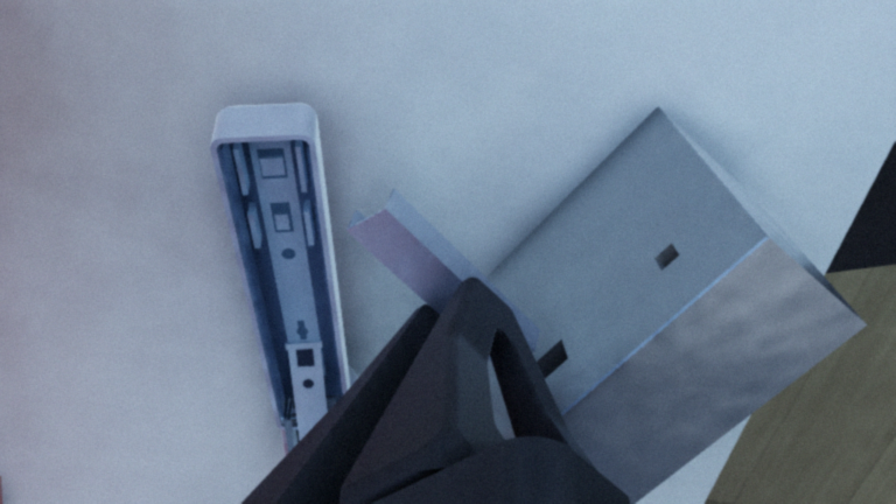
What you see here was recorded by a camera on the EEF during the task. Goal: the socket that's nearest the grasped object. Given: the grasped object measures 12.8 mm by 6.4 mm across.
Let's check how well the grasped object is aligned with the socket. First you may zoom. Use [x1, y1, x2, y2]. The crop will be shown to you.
[310, 190, 600, 480]
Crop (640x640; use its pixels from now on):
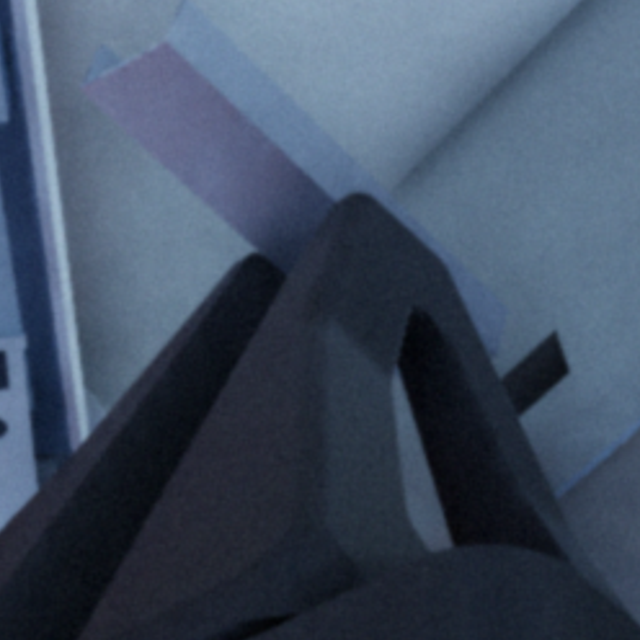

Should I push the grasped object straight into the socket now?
Not yet. Tilt the grasped object's rear end 8 deg down in the image and 2 deg away from the camera, pivoting on its leading end. Twist it 24 deg counterclockwise, as seen from its rear end. Then guide it straight in.

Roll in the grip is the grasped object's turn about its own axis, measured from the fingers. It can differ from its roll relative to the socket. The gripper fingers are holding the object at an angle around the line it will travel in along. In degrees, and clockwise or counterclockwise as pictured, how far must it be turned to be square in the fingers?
13 degrees, counterclockwise

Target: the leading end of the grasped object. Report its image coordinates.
(457, 347)

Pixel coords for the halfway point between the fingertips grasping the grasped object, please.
(340, 262)

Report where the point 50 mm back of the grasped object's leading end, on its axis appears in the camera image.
(139, 50)

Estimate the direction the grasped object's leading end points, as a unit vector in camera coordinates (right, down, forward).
[0.65, 0.63, 0.42]

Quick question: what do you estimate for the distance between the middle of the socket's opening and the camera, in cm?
19.9 cm

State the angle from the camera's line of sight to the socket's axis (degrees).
56 deg

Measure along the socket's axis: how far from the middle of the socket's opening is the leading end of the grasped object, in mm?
9.6 mm

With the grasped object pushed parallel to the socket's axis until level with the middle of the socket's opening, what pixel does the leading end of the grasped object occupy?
(519, 388)

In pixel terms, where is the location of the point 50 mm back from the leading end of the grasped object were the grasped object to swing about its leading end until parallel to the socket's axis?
(88, 104)

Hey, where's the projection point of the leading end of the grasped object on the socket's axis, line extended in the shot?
(456, 349)
